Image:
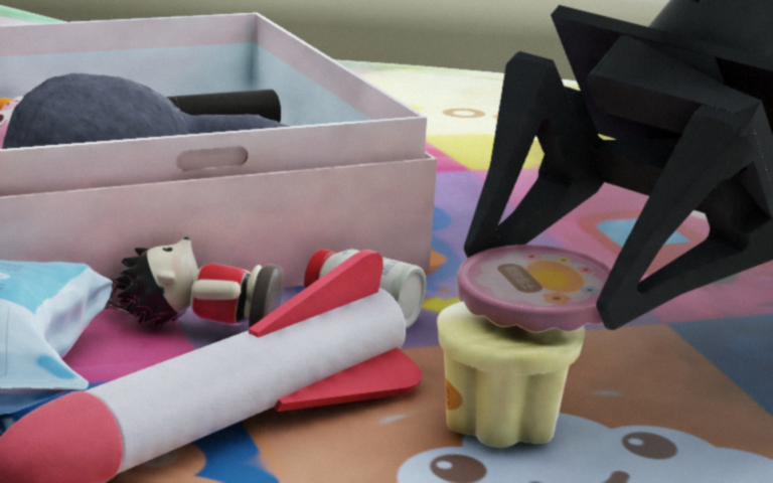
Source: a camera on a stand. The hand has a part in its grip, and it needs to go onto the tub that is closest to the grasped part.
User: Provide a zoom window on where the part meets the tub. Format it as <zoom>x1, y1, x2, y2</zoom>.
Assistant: <zoom>350, 173, 660, 483</zoom>
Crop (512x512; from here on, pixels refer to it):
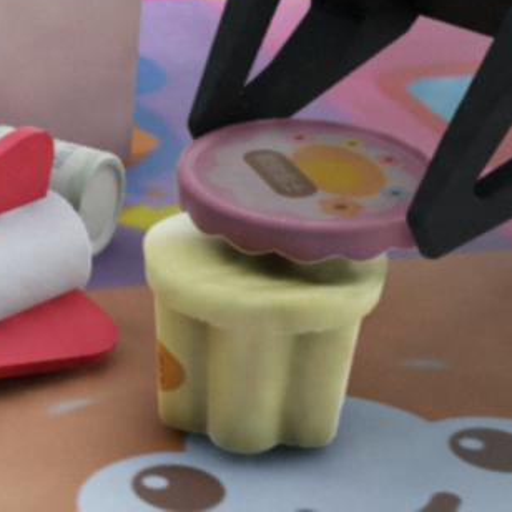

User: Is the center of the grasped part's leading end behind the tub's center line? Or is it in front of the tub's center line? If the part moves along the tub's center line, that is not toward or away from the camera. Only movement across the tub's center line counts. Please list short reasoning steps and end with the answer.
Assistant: Leading end at (309, 206), tub at (265, 251)
Gap along the axis ≈ 6.4 mm
Pushed straight on, it lands at (306, 234)
Its miss has a component of 21.6 px away from the viewer
Scale that way ≈ 1.77 px/mm
Offset = 21.6 / 1.77 = 12.2 mm
Answer: Behind

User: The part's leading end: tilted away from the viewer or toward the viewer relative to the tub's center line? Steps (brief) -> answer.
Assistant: Leading end at (309, 206)
10 mm back along its center line: (312, 163)
If it were straight, that would be at (313, 162)
The difference has a component of 1.0 px toward the viewer
At about 1.65 px/mm, that's 1.0 / 1.65 = 0.6 mm
Its rear end leans asin(0.6 / 10) = 3° that way, so its leading end points away from the viewer
Answer: Away

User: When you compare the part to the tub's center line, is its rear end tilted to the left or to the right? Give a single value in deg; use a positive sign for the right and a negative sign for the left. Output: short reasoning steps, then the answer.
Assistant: Leading end at (309, 206)
10 mm back along its center line: (312, 163)
If it were straight, that would be at (313, 162)
The difference has a component of 1.0 px to the left
At about 4.71 px/mm, that's 1.0 / 4.71 = 0.2 mm
Its rear end leans asin(0.2 / 10) = 1° that way, so its leading end points to the right
Answer: -1
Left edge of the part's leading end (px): (176, 196)
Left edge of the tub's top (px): (142, 240)
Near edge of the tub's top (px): (260, 300)
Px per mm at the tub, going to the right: 4.7
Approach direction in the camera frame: [-0.06, 0.94, 0.34]
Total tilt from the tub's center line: 4 degrees
